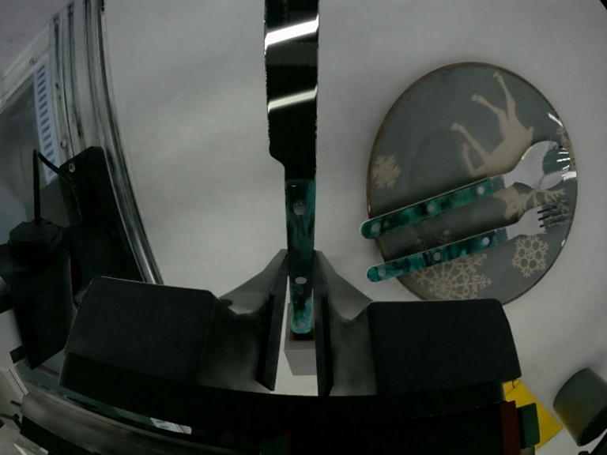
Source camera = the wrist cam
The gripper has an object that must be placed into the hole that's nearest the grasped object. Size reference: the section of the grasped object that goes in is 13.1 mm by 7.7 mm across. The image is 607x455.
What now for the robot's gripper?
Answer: Swing the object's back end 6° left and 5° to the far side, pivoting on its leading end. Move the object 1.2 mm to the near side. Then push it straight in.
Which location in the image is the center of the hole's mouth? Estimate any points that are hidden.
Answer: (302, 334)
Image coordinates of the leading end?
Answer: (301, 329)
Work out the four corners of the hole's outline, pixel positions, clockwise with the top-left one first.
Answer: (292, 329), (313, 328), (313, 340), (291, 340)
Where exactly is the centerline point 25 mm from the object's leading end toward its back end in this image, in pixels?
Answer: (301, 309)
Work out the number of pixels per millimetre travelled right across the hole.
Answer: 1.4
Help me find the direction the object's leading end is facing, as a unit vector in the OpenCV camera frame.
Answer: [0.00, 0.75, 0.66]
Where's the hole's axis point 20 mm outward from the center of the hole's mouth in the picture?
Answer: (299, 318)
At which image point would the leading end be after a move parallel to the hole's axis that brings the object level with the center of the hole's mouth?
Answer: (302, 333)
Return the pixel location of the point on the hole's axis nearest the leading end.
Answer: (301, 330)
